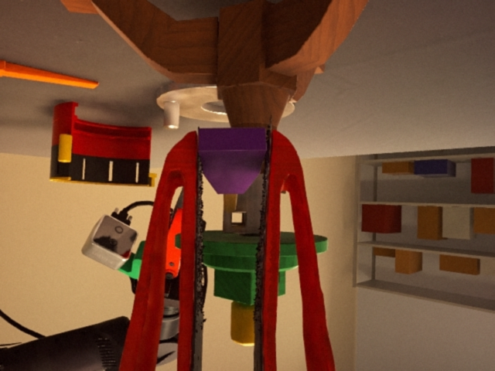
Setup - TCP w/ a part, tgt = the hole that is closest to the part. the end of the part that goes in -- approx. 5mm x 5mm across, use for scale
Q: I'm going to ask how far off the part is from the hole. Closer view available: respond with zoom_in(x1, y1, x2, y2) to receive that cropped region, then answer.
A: zoom_in(170, 160, 270, 260)
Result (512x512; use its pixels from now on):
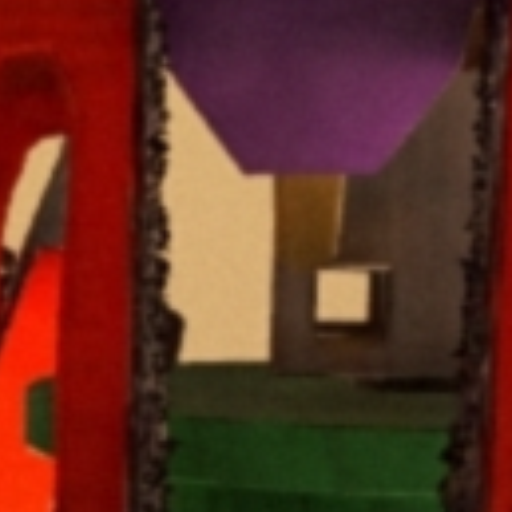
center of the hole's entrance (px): [350, 305]
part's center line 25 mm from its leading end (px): [308, 167]
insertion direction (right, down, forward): [-0.06, 0.04, 1.00]
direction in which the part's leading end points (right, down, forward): [-0.05, 0.28, 0.96]

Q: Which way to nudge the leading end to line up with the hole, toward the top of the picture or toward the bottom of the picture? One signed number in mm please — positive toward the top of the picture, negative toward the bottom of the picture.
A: -5.0

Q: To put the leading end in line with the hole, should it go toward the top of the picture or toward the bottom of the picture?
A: down

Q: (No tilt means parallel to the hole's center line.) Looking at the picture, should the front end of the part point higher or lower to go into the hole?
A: higher

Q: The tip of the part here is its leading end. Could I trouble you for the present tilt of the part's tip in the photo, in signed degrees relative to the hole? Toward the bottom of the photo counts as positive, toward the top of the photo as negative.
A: +13.5°
